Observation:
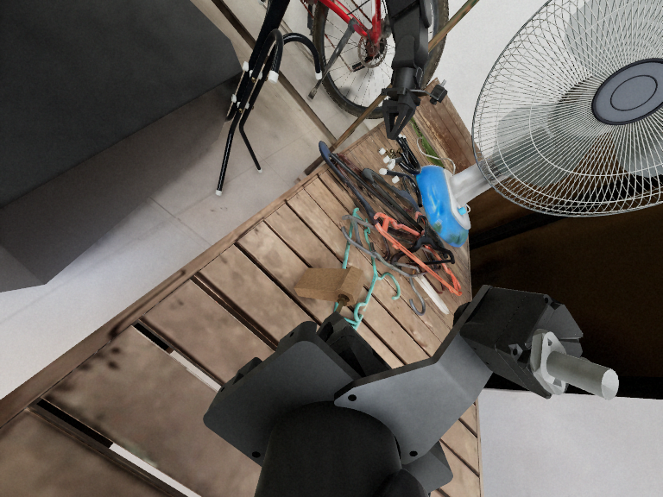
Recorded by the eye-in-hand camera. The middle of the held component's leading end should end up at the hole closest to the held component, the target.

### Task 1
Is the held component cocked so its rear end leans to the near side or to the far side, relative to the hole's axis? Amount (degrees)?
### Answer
Hard to tell from this view: somewhere between 21° to the near side and 8° to the far side. I'd look again from closer, or from another side.
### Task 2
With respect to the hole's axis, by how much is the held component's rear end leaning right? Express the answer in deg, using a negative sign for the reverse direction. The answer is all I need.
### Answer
0
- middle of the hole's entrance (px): (343,298)
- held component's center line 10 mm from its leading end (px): (339,307)
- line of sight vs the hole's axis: 56°
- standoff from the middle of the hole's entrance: 4.6 mm
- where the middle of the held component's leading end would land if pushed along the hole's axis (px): (344,296)
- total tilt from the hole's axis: 5°
